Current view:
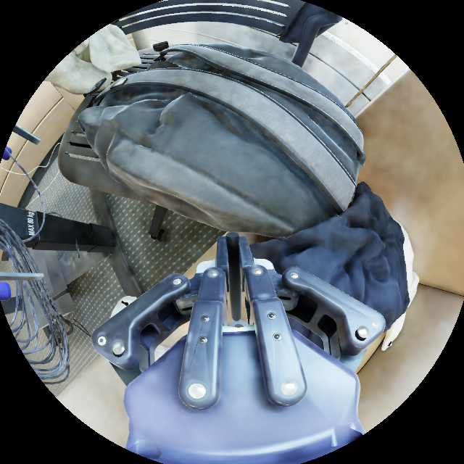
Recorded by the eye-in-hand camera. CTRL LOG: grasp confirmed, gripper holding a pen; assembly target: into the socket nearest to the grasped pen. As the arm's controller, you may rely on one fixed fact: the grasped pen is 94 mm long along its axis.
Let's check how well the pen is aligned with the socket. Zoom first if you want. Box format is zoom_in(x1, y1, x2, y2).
zoom_in(180, 260, 280, 360)
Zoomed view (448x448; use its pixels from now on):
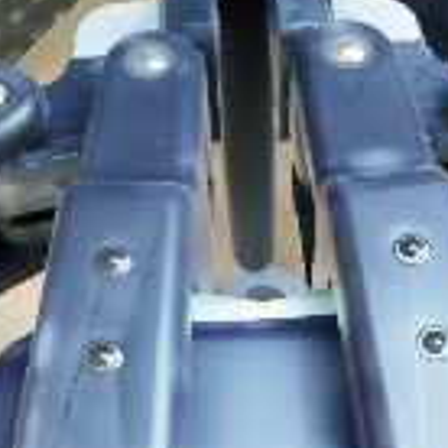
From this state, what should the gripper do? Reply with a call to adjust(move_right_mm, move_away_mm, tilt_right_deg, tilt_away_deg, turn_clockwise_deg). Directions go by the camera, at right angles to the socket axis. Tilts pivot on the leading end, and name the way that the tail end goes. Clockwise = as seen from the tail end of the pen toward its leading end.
adjust(4.8, 1.0, 8, 3, 0)
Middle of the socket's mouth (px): [265, 303]
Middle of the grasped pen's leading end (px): [254, 258]
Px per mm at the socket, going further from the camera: 3.1
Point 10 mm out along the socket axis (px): [270, 280]
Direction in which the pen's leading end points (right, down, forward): [0.05, 0.92, 0.39]
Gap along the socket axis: 18.3 mm
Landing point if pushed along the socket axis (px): [245, 303]
